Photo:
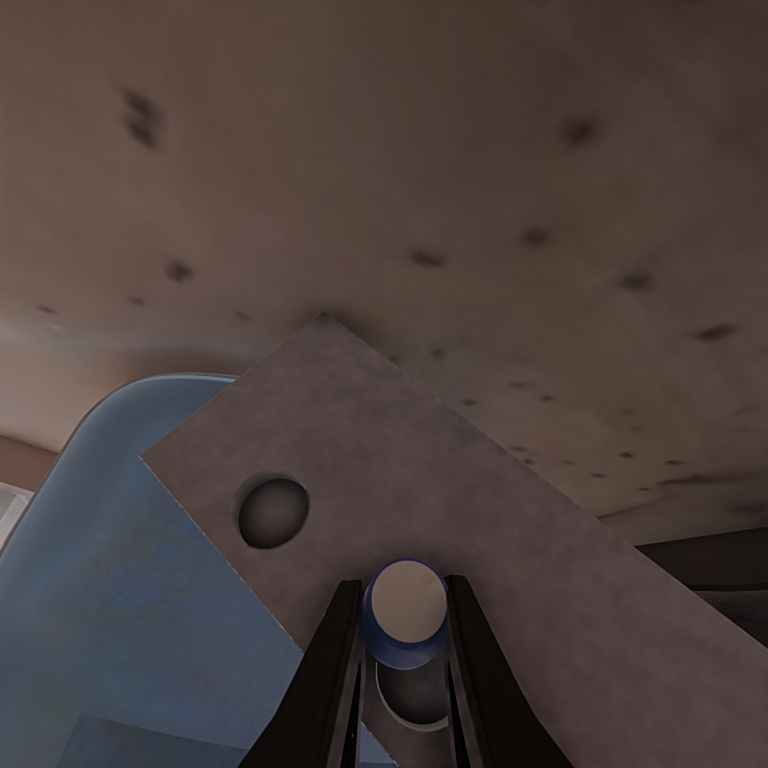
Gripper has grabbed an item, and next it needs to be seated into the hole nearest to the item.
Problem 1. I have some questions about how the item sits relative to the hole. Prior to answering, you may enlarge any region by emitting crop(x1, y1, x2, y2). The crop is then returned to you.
crop(170, 408, 530, 768)
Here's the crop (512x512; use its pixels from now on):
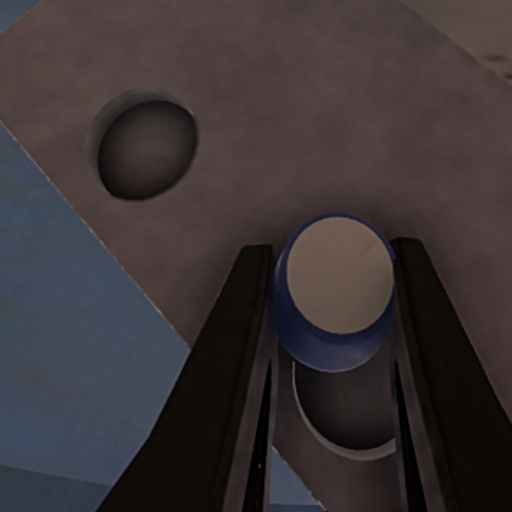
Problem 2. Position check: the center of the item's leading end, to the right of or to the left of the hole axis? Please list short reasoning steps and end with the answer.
Leading end at (330, 298), hole at (360, 374)
Gap along the axis ≈ 16.6 mm
Pushed straight in, it lands at (327, 301)
Its miss has a component of 30.6 px to the left
Scale that way ≈ 5.62 px/mm
Offset = 30.6 / 5.62 = 5.4 mm
=> Left
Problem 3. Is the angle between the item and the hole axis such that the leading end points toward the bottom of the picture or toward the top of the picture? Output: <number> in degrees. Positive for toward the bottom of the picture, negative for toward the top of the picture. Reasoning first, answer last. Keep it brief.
Leading end at (330, 298)
10 mm back along its center line: (336, 282)
If it were straight, that would be at (332, 295)
The difference has a component of 13.6 px toward the top of the picture
At about 7.75 px/mm, that's 13.6 / 7.75 = 1.8 mm
Its rear end leans asin(1.8 / 10) = 10° that way, so its leading end points toward the bottom of the picture
=> 10
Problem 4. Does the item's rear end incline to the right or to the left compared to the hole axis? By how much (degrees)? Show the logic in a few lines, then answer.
Leading end at (330, 298)
10 mm back along its center line: (336, 282)
If it were straight, that would be at (332, 295)
The difference has a component of 4.2 px to the right
At about 6.85 px/mm, that's 4.2 / 6.85 = 0.6 mm
Its rear end leans asin(0.6 / 10) = 3° that way, so its leading end points to the left
=> 3° right
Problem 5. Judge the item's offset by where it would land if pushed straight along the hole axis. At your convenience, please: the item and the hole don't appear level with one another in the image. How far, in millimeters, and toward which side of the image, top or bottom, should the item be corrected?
Toward the bottom, 11.0 mm
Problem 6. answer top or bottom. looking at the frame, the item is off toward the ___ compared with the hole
top
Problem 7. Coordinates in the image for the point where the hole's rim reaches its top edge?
(357, 297)
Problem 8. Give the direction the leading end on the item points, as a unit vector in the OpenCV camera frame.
[-0.05, 0.65, 0.76]
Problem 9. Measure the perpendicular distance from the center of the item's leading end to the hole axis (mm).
12.3
